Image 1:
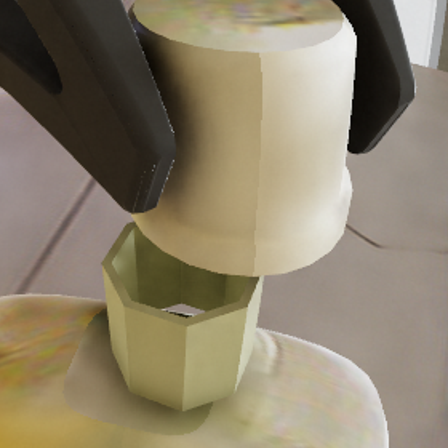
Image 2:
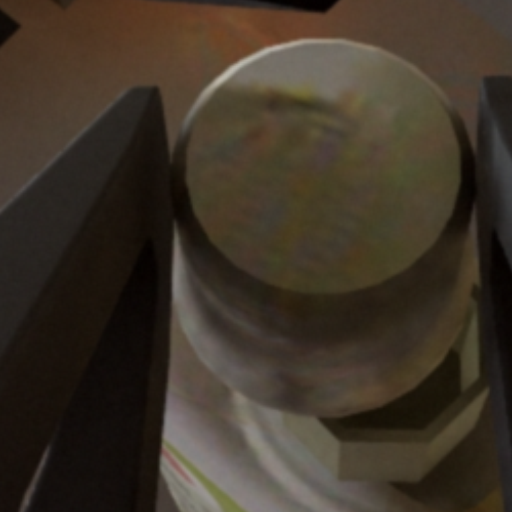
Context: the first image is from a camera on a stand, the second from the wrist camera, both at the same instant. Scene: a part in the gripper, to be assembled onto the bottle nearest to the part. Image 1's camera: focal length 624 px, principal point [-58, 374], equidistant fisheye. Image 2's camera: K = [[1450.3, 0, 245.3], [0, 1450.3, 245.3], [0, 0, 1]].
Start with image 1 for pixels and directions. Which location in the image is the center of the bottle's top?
[183, 262]
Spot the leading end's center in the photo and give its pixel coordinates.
[238, 194]
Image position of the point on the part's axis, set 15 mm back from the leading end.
[240, 95]
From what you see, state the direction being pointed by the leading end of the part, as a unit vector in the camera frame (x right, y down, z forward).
[0.29, 0.57, 0.77]
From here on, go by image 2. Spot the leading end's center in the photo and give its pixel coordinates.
[320, 272]
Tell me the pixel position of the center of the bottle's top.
[384, 337]
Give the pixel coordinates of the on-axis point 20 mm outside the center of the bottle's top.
[392, 277]
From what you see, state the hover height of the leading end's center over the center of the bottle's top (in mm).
12.7
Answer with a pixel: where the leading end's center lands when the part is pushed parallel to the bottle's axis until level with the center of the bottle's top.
[321, 310]
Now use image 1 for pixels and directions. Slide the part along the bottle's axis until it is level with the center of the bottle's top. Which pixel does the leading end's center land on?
[233, 262]
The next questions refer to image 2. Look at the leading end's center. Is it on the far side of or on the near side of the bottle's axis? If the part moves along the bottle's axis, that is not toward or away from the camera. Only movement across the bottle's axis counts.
Far side
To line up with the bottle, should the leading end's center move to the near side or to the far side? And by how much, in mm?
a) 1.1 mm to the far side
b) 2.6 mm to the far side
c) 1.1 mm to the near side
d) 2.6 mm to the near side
d
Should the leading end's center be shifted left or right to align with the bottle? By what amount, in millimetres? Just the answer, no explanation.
7.0 mm right
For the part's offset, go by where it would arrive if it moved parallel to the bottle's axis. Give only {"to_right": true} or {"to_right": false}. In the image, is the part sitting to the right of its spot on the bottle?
{"to_right": false}
